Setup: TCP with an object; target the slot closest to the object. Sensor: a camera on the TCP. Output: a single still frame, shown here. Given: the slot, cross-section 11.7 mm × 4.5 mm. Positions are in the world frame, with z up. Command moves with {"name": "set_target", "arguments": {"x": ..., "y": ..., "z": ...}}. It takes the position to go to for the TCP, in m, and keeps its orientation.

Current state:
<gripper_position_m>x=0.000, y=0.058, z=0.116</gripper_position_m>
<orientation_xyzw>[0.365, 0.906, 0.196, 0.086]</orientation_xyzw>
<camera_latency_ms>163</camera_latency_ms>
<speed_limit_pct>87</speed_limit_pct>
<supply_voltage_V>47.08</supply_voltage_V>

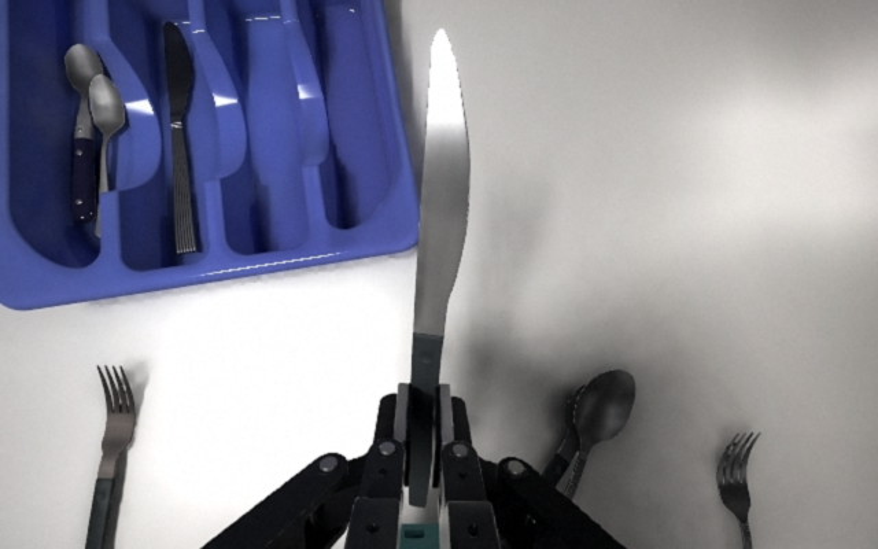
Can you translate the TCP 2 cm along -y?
{"name": "set_target", "arguments": {"x": 0.000, "y": 0.038, "z": 0.116}}

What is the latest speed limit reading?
87%
